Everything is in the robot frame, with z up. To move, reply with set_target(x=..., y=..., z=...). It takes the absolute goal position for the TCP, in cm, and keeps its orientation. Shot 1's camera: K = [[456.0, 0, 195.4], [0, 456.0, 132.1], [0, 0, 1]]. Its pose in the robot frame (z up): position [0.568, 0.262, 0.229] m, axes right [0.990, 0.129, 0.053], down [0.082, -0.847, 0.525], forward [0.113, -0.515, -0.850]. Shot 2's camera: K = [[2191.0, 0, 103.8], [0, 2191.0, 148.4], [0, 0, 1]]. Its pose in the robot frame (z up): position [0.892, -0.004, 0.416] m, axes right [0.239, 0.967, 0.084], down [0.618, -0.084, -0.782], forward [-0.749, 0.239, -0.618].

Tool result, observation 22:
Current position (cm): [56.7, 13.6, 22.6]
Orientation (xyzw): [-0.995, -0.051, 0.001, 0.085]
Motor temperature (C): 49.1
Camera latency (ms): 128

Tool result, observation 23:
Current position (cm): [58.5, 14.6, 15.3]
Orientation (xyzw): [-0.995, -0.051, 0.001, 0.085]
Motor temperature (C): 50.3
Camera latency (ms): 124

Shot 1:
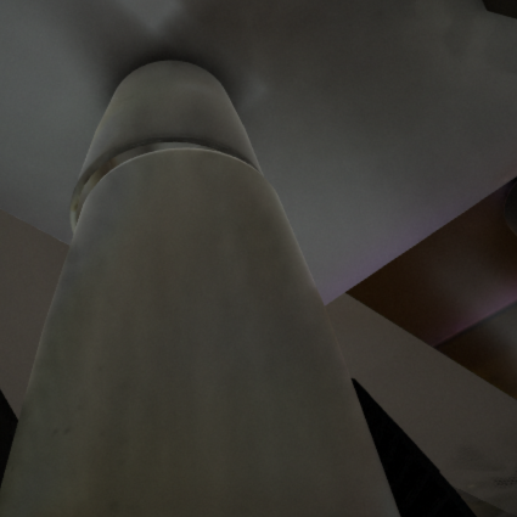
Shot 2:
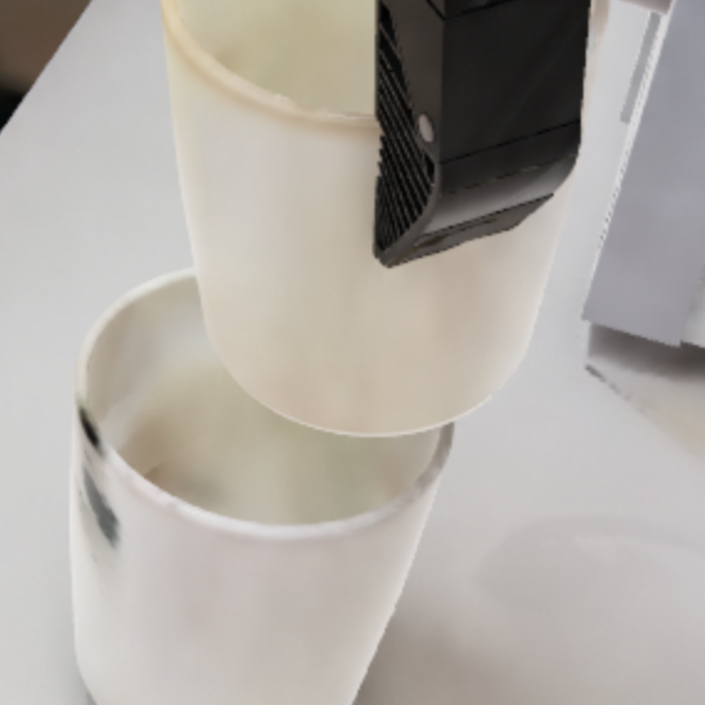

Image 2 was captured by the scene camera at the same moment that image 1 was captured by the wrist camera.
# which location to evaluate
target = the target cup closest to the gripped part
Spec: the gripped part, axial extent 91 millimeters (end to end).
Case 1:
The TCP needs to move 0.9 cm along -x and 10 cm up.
set_target(x=57.6, y=14.6, z=25.3)

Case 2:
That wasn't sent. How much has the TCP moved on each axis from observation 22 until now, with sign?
[1.8, 1.0, -7.3]

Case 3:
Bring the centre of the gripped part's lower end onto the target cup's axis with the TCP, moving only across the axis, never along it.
set_target(x=58.4, y=12.6, z=15.3)
